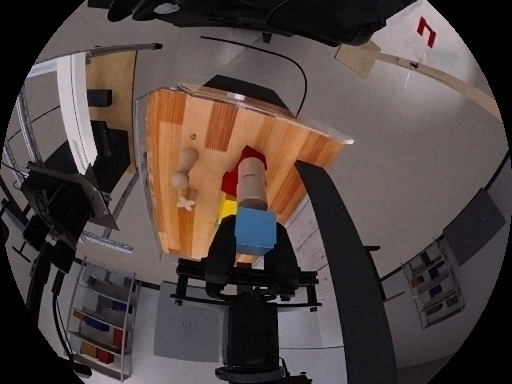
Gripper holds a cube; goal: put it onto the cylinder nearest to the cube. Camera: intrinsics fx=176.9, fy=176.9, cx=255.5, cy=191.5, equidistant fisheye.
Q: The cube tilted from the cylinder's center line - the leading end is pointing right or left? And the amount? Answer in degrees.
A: right, 7°

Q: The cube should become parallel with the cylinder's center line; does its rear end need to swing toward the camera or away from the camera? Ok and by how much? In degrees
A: toward, 12°

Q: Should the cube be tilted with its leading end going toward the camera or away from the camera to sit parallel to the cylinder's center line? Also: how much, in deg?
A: away, 12°

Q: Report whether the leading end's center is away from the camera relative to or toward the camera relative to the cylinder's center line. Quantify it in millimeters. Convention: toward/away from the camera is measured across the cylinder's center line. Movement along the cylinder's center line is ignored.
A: toward, 5.4 mm

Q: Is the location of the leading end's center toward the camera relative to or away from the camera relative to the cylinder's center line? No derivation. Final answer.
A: toward

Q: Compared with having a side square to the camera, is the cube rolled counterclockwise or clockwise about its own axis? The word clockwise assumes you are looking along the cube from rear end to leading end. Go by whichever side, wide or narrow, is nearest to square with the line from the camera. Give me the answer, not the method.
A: clockwise

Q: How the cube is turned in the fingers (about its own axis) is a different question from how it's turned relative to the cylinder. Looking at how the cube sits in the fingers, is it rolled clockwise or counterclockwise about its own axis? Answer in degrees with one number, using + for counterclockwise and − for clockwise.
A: -1

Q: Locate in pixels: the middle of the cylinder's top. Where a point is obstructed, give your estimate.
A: (252, 208)

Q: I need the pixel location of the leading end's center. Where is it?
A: (253, 217)

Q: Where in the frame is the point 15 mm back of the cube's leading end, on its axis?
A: (251, 234)

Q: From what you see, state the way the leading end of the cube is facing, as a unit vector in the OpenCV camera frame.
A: [0.05, -0.83, 0.55]

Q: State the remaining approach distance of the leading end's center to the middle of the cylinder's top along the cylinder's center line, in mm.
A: 13.8 mm

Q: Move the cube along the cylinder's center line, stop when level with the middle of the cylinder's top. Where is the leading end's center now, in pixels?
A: (252, 204)

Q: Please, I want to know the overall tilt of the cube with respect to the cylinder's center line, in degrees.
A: 14°
